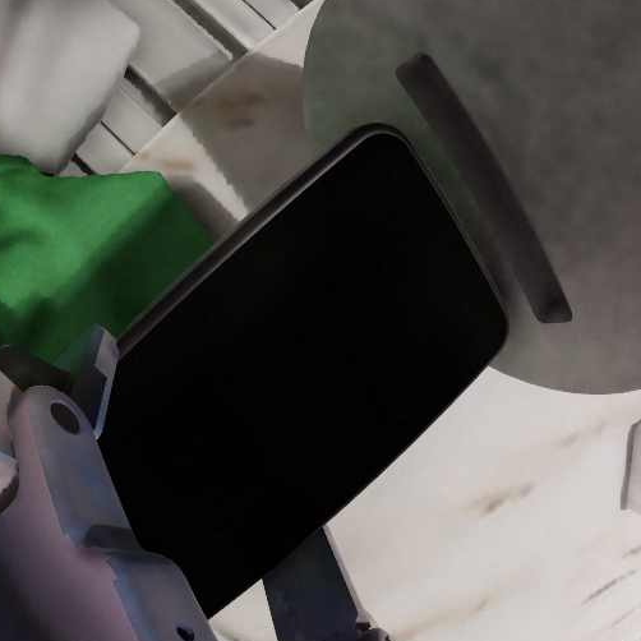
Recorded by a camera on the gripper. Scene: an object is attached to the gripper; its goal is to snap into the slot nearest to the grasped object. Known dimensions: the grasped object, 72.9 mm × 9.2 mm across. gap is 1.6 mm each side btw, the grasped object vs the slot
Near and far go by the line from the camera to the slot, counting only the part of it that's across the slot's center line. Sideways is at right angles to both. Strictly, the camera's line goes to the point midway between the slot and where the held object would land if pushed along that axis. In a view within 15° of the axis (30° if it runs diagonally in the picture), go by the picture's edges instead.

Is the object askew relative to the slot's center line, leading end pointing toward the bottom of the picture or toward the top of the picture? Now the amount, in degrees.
0 deg
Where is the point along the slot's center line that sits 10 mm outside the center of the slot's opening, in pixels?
[474, 215]
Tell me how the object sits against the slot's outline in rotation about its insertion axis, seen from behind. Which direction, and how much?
Clockwise, 10 degrees
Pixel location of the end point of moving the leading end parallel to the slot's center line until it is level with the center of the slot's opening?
[467, 219]
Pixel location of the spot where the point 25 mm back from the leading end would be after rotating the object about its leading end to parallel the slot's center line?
[400, 284]
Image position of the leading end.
[457, 229]
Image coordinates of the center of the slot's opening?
[493, 195]
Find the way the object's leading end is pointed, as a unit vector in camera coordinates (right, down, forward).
[0.73, -0.68, 0.03]
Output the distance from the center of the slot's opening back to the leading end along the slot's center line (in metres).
0.005
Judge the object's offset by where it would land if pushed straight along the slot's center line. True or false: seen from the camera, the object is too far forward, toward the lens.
False
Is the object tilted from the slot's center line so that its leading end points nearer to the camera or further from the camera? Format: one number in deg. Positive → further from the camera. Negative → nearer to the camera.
-18
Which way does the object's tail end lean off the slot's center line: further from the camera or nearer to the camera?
Further
